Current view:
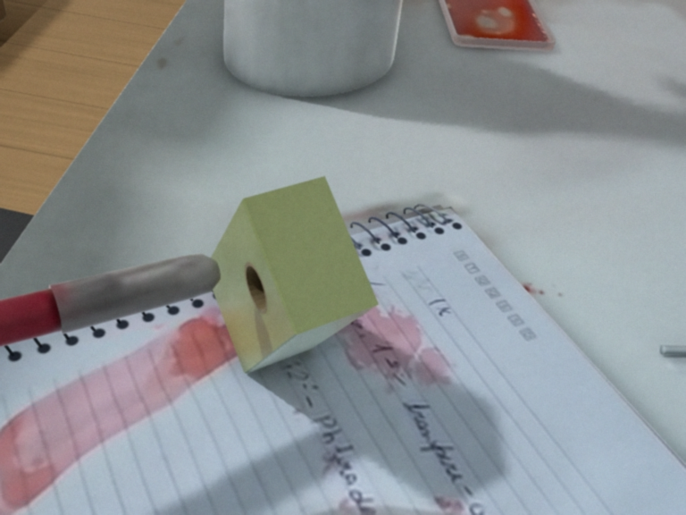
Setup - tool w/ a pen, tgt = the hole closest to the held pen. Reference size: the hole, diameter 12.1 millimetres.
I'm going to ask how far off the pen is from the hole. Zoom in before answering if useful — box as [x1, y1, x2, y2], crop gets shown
[20, 70, 310, 360]
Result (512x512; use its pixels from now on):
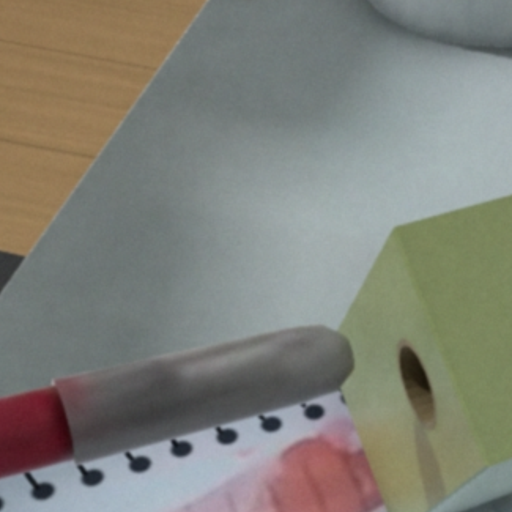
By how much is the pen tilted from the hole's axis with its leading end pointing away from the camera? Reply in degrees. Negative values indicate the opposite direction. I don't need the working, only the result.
3
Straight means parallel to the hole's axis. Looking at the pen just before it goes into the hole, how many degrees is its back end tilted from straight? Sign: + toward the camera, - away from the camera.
+3°
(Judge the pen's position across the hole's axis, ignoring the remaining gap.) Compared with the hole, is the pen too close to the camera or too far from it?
Too far
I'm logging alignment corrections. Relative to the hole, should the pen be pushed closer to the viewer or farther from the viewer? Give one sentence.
It should be pushed closer to the viewer.
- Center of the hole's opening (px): (416, 384)
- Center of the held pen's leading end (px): (350, 352)
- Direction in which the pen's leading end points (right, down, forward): [0.86, -0.22, 0.46]
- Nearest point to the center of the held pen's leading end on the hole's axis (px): (368, 400)
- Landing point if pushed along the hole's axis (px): (397, 337)
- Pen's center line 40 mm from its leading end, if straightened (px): (72, 439)
